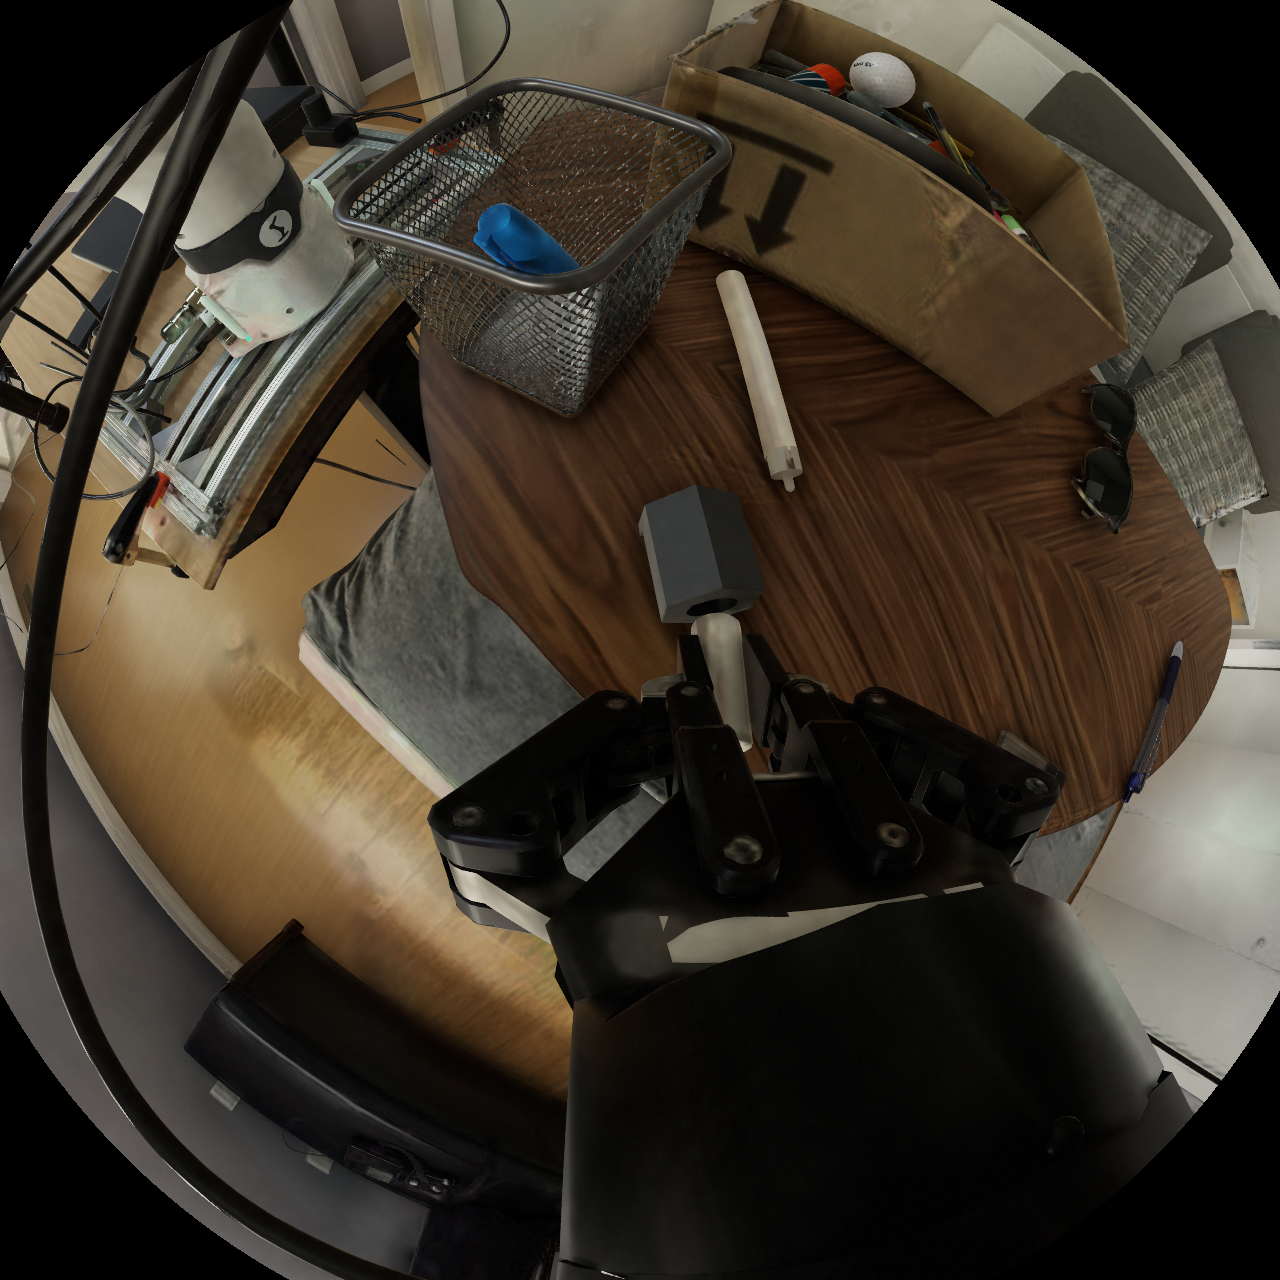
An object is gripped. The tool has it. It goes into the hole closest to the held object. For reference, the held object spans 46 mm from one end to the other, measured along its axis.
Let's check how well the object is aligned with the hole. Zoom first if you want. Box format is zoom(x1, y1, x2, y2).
zoom(610, 560, 820, 770)
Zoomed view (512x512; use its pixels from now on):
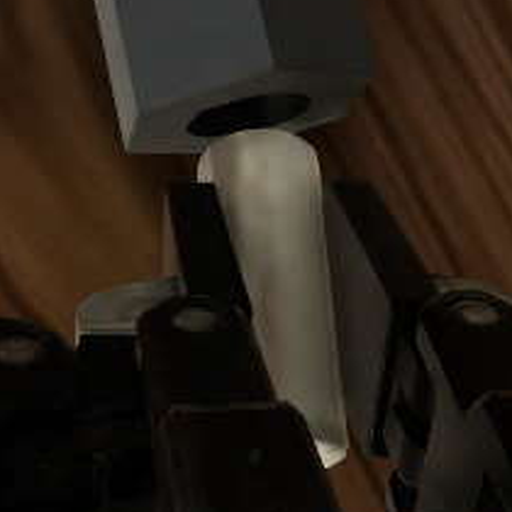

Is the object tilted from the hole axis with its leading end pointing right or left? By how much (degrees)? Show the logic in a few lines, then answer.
Leading end at (255, 157)
30 mm back along its center line: (272, 348)
If it were straight, that would be at (299, 359)
The difference has a component of 23.7 px left
At about 7.27 px/mm, that's 23.7 / 7.27 = 3.3 mm
Its back end leans asin(3.3 / 30) = 6° that way, so its leading end points right
Final answer: right, 6 deg

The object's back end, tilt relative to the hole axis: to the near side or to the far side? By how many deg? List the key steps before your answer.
If it were straight, the object would be seen about 76° from end-on
It's seen about 59° from end-on
Its back end leans 76 - 59 = 17° to the near side, so its leading end points to the far side
Final answer: near side, 17 deg

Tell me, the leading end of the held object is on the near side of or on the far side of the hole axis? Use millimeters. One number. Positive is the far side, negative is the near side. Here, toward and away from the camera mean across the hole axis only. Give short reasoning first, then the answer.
Leading end at (255, 157), hole at (247, 115)
Gap along the axis ≈ 6.3 mm
Pushed straight in, it lands at (245, 116)
Its miss has a component of 0.4 px to the far side
Scale that way ≈ 1.84 px/mm
Offset = 0.4 / 1.84 = 0.2 mm
Final answer: 0.2
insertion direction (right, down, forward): [-0.18, -0.95, 0.24]
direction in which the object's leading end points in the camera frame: [-0.01, -0.87, 0.50]
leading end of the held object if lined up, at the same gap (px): (257, 156)
